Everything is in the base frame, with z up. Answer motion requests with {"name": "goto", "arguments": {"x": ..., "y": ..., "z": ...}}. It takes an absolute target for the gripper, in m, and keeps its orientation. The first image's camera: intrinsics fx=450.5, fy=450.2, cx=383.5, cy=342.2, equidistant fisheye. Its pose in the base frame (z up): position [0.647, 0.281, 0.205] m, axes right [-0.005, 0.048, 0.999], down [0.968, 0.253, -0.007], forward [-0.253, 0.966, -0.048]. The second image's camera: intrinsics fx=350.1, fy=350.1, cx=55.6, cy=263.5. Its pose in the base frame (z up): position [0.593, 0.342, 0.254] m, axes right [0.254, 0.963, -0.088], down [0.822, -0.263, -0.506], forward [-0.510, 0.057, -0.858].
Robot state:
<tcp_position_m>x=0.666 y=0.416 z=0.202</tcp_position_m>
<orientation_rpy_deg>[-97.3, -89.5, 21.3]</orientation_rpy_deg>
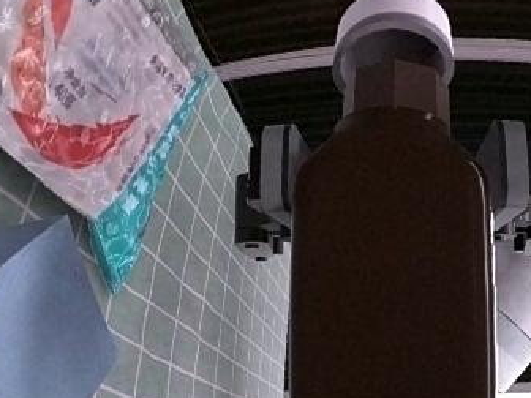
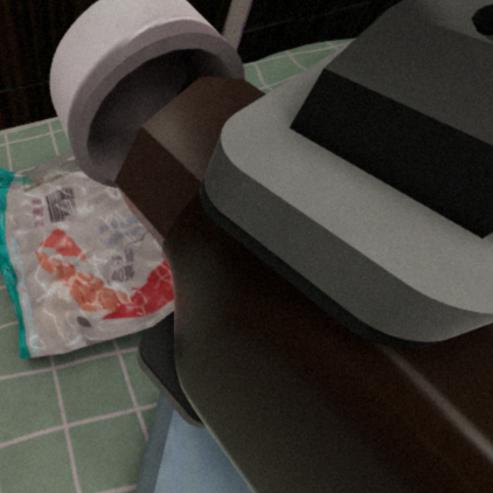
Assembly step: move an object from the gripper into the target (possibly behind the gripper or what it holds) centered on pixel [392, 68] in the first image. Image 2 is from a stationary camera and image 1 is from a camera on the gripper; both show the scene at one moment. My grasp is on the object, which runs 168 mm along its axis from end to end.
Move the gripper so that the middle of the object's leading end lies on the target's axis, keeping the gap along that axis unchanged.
{"name": "goto", "arguments": {"x": 0.666, "y": 0.415, "z": 0.201}}
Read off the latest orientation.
[-97.3, -89.5, 21.3]
